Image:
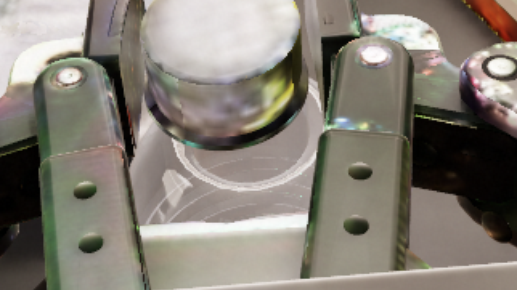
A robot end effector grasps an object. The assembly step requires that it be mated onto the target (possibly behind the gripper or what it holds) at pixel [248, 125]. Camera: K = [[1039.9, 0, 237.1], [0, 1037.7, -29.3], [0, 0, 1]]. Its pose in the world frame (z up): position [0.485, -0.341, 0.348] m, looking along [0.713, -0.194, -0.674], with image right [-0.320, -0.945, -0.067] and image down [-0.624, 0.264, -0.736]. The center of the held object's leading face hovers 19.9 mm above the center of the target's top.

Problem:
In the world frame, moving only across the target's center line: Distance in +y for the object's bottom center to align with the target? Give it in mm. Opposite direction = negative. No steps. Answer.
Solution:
-5.0
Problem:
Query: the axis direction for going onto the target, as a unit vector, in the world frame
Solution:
[0.00, 0.00, -1.00]
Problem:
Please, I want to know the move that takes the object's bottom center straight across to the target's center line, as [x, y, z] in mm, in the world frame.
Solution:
[4.9, -5.0, 0.0]
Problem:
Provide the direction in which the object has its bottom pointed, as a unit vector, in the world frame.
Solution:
[0.01, -0.01, -1.00]
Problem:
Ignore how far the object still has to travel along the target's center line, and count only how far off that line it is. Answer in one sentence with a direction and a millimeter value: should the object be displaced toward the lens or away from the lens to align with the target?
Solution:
It should be displaced 5.9 mm away from the lens.
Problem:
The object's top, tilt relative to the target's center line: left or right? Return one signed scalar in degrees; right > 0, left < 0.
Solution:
0
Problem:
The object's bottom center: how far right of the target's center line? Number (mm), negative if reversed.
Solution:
-3.7
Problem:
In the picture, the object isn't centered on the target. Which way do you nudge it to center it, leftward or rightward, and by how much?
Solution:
Rightward, 3.7 mm
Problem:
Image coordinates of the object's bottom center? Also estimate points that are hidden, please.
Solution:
[226, 86]
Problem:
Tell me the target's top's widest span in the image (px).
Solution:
173 px
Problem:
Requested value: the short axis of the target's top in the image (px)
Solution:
135 px
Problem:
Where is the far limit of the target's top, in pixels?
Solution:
[241, 61]
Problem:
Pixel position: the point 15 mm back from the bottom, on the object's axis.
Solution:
[220, 33]
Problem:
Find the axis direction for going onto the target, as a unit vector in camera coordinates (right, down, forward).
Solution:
[0.07, 0.74, 0.67]
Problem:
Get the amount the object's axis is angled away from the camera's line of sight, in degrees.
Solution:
41°
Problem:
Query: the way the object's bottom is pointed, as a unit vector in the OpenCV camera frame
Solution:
[0.07, 0.73, 0.68]
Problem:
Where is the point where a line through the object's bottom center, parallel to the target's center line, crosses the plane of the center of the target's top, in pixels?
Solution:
[233, 149]
